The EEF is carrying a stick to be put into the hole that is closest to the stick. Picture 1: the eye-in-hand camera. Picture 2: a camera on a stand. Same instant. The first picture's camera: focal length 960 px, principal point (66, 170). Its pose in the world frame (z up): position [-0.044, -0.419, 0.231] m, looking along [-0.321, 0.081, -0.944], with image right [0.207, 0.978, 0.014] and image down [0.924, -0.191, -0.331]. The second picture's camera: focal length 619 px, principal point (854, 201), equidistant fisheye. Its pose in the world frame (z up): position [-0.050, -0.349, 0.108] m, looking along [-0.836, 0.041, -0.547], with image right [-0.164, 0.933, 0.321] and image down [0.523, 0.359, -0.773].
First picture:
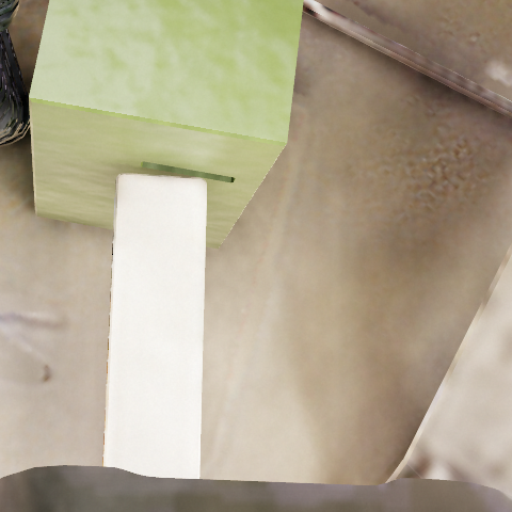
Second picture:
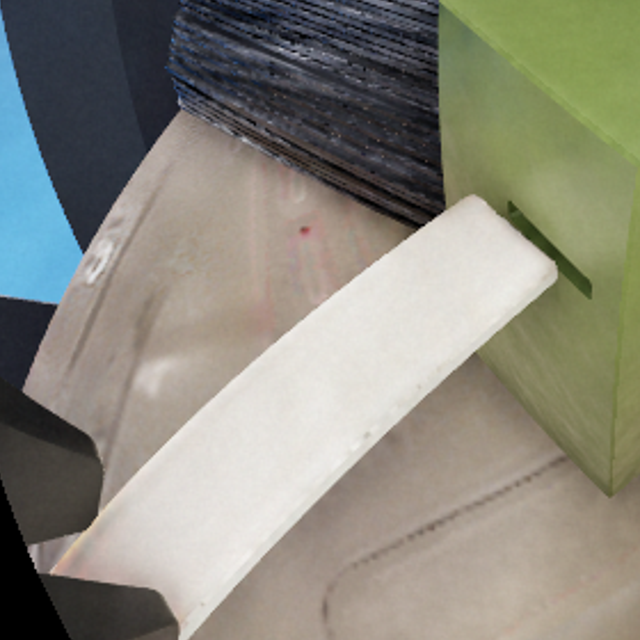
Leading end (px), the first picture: (161, 176)
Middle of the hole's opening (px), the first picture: (187, 172)
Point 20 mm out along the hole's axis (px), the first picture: (172, 269)
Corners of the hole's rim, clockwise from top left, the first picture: (141, 161), (235, 177), (232, 183), (140, 166)
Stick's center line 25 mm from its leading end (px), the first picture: (156, 303)
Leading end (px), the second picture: (515, 232)
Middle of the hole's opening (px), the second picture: (546, 247)
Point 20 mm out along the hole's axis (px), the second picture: (410, 317)
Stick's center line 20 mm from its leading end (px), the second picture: (397, 326)
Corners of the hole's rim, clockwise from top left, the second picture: (508, 198), (592, 282), (591, 301), (508, 217)
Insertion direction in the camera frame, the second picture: [0.51, -0.35, 0.79]
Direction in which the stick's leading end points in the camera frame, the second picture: [0.44, -0.51, 0.74]
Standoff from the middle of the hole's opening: 1.7 mm
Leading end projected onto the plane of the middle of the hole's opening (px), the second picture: (525, 227)
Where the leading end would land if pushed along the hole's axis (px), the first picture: (162, 168)
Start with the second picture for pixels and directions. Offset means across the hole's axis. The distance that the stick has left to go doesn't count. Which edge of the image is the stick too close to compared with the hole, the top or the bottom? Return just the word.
top
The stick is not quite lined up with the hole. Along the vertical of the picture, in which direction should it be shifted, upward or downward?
Downward
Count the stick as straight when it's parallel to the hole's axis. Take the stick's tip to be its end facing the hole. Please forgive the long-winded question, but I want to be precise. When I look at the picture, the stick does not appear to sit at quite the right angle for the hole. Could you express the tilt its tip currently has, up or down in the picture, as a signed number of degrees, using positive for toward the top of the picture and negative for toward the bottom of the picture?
+11°
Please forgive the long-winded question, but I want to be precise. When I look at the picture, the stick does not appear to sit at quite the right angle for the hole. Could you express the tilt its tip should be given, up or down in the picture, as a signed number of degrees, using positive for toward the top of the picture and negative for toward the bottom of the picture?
-11°
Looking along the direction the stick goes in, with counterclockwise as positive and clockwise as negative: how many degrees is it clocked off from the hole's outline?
-3°
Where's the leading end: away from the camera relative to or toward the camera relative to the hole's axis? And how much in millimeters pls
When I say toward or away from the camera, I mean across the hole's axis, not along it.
Away, 3.5 mm
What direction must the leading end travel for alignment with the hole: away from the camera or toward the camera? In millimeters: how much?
Toward, 3.5 mm
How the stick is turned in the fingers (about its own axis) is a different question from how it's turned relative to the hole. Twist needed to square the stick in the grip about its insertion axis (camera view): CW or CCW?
CCW
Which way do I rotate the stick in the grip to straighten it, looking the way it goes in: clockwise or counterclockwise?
counterclockwise
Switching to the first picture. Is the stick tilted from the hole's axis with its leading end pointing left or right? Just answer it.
Left
